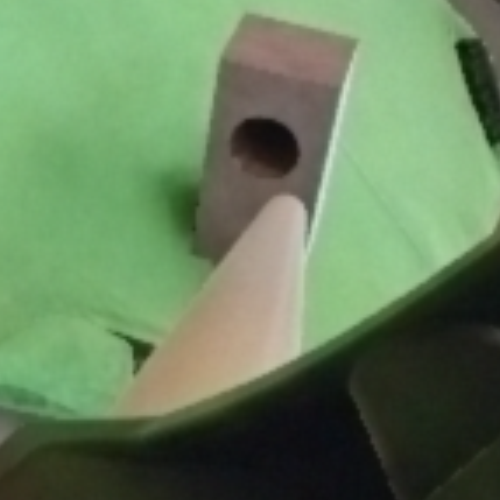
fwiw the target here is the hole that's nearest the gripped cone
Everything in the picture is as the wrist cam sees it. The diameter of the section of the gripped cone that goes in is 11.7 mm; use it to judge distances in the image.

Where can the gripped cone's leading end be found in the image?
x=290, y=200
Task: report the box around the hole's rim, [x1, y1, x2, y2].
[229, 117, 299, 178]
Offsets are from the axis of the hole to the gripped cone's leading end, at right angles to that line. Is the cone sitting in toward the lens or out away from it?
in
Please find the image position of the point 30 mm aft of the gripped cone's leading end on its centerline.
x=228, y=364
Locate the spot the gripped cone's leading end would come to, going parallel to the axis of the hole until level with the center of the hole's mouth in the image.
x=315, y=129
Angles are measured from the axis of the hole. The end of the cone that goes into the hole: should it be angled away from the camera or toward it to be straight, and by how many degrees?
Away from the camera, 16°
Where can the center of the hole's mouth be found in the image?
x=264, y=148
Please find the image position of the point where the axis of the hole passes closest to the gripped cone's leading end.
x=233, y=219
